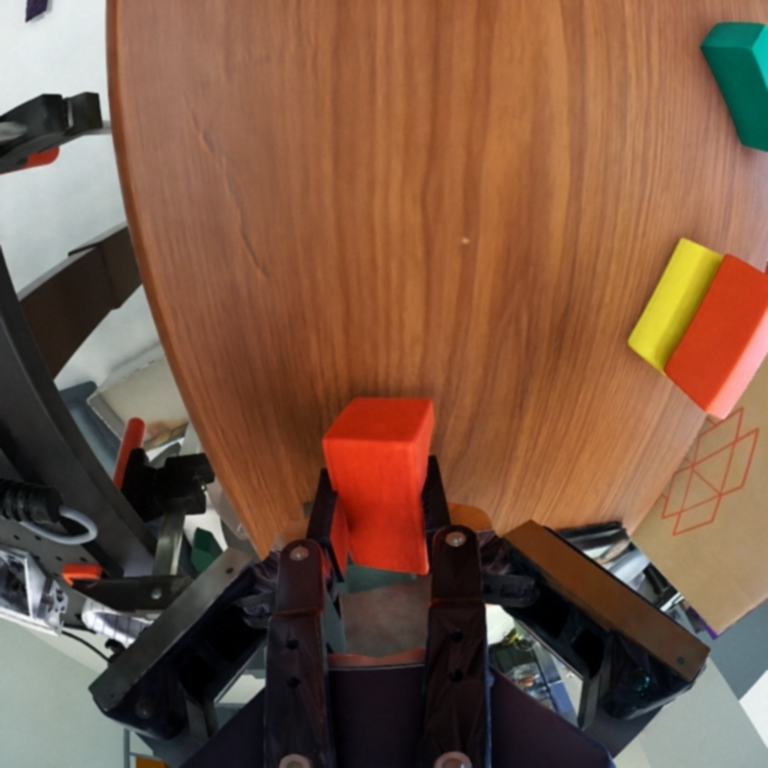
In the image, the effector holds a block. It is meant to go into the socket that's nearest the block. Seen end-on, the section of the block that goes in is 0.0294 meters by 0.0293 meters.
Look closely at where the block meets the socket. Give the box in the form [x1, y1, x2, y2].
[290, 360, 570, 640]
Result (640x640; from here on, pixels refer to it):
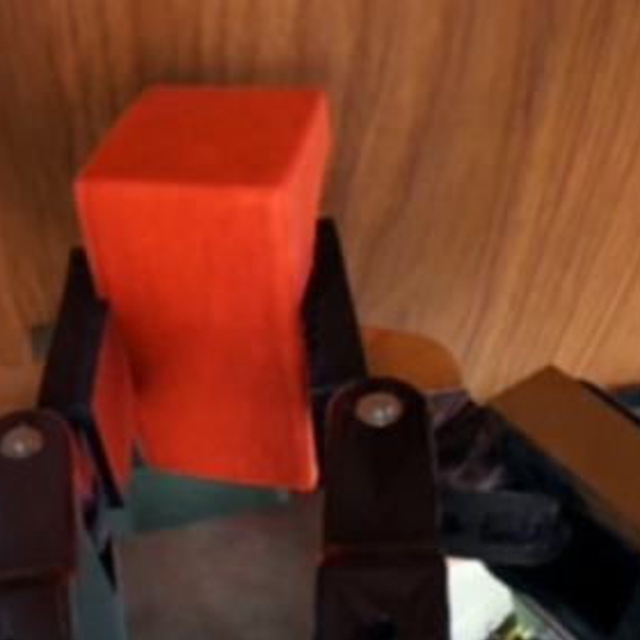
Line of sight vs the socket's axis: 29°
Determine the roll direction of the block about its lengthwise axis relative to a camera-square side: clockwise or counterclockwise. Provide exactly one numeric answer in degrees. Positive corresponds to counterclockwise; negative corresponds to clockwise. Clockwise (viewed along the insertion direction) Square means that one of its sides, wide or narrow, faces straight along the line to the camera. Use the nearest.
-21
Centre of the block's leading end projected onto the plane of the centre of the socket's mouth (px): (252, 440)
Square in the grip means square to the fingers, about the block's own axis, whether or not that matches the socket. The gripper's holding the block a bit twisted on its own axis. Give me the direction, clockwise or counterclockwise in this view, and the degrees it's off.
Clockwise, 17°
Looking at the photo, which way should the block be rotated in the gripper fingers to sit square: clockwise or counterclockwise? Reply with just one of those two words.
counterclockwise
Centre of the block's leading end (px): (249, 421)
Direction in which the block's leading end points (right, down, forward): [0.12, 0.91, 0.40]
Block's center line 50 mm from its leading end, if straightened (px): (221, 239)
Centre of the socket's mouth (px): (185, 444)
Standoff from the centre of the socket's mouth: 7 mm
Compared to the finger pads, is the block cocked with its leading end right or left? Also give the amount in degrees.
Left, 1°
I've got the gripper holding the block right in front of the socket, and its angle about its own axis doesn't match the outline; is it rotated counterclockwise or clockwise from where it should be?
It's rotated 27° clockwise from where it should be.
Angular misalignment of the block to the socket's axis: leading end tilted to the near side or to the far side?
Near side
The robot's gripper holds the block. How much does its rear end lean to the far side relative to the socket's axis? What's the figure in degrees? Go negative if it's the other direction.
13
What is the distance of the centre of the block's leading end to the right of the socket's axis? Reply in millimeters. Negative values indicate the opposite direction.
12
